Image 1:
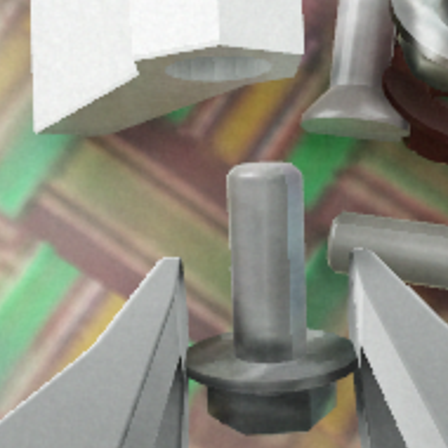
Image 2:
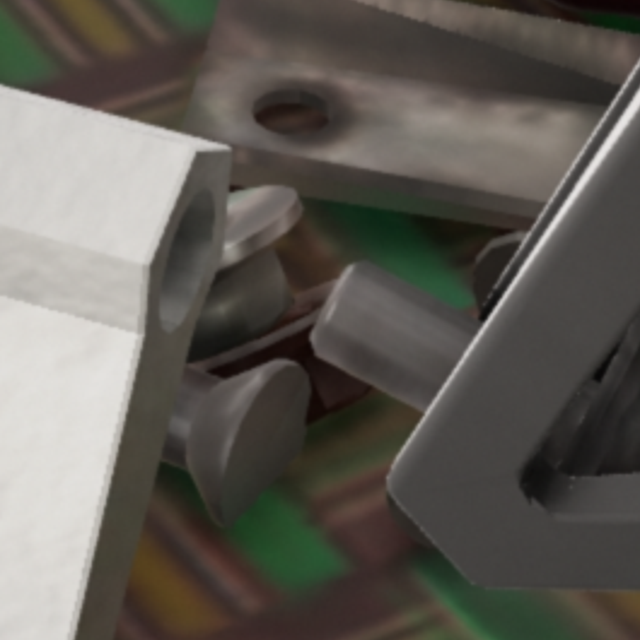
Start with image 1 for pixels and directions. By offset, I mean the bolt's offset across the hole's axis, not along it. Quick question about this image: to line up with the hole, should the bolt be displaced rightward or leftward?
It should be displaced leftward.
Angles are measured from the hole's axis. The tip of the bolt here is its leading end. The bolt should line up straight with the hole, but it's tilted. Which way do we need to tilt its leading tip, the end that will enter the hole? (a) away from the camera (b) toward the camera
a
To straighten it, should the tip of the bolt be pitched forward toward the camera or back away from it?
The tip should be pitched back away from the camera.
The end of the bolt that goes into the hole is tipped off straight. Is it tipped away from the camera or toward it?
toward
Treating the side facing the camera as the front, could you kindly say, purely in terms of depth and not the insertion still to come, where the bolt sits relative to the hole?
Behind it
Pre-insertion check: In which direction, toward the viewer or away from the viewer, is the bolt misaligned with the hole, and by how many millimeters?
Away from the viewer, 4.7 mm
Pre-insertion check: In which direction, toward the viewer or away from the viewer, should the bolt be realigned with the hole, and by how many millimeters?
Toward the viewer, 4.7 mm
